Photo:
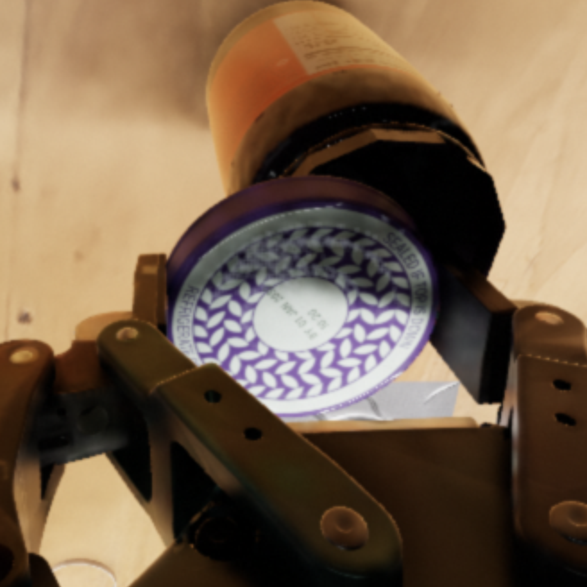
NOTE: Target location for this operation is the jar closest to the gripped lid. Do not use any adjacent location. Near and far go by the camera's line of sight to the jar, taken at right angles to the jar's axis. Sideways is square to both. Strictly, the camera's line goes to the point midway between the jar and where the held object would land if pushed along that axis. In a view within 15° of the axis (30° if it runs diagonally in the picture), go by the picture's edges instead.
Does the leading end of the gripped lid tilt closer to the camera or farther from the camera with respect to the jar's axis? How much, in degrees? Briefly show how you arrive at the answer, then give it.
If it were straight, the gripped lid would be seen about 39° from end-on
It's seen about 39° from end-on
Its back end leans 39 - 39 = 0°
Answer: 0°
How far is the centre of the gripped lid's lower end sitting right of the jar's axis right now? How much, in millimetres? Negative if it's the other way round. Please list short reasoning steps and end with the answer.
Leading end at [293, 294], jar at [383, 248]
Gap along the axis ≈ 7.0 mm
Pushed straight on, it lands at [288, 277]
Its miss has a component of 98.7 px left
Scale that way ≈ 4.0 px/mm
Offset = 98.7 / 4.0 = 24.7 mm
Answer: -24.7
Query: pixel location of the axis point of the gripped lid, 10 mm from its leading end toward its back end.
[301, 320]
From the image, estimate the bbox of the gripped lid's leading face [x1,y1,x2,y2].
[159, 174, 428, 392]
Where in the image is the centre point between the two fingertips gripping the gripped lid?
[283, 273]
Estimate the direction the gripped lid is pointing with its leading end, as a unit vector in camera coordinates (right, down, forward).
[-0.03, -0.49, 0.87]
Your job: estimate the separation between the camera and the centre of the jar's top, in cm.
17.1 cm
